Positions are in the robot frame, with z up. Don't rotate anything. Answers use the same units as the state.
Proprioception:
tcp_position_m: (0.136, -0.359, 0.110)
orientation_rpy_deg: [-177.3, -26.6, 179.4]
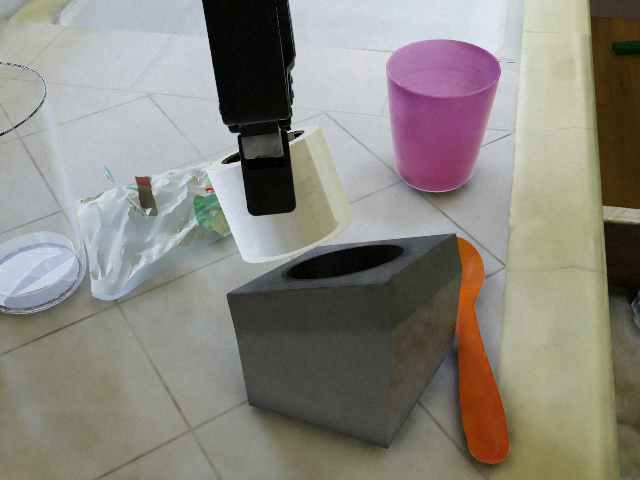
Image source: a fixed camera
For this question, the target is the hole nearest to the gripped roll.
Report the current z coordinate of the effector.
0.110
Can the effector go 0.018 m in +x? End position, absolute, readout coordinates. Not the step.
(0.154, -0.359, 0.110)
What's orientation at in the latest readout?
[-177.3, -26.6, 179.4]
